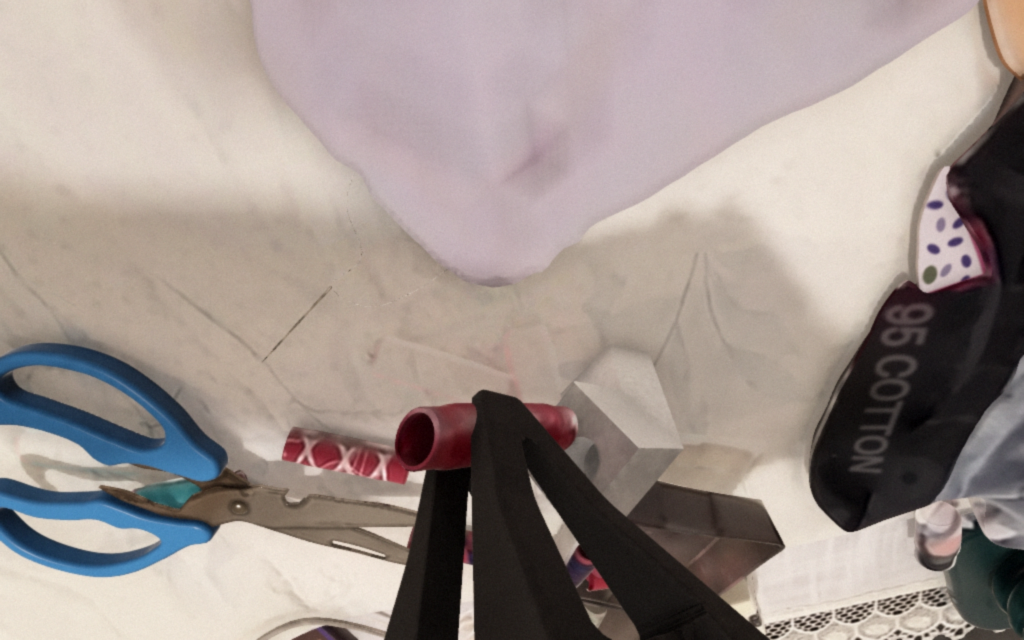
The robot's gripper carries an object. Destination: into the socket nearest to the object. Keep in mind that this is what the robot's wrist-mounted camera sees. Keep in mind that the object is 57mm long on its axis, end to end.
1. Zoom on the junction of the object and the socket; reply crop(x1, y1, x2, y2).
crop(340, 270, 640, 570)
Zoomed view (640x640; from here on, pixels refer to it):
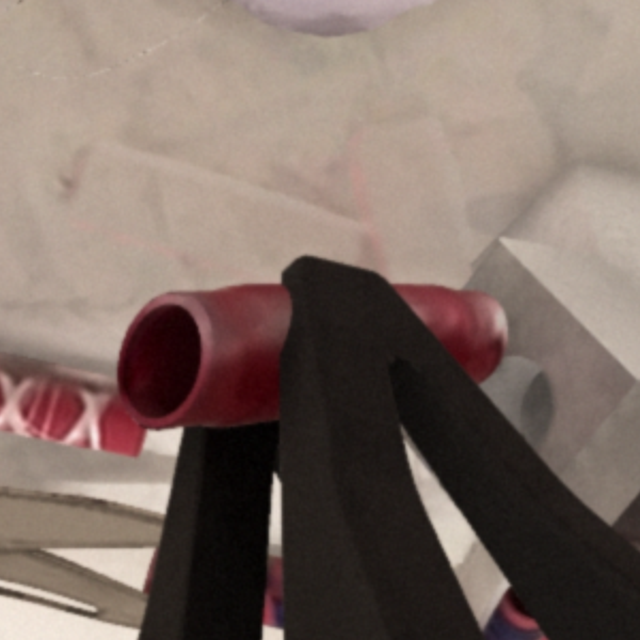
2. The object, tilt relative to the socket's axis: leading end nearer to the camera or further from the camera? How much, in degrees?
further, 1.0°
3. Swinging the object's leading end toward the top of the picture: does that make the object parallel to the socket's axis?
no
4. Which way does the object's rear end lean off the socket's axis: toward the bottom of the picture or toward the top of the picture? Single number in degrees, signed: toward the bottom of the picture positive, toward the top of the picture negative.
4.0
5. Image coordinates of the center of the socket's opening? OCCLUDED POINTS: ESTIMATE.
(505, 411)
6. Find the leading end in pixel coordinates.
(466, 339)
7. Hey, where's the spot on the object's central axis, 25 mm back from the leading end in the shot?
(357, 347)
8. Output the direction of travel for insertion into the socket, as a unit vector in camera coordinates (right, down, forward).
[0.62, 0.19, 0.76]
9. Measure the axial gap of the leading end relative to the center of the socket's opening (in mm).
12.0 mm
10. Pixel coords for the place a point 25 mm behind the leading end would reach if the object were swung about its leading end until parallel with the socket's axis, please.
(354, 332)
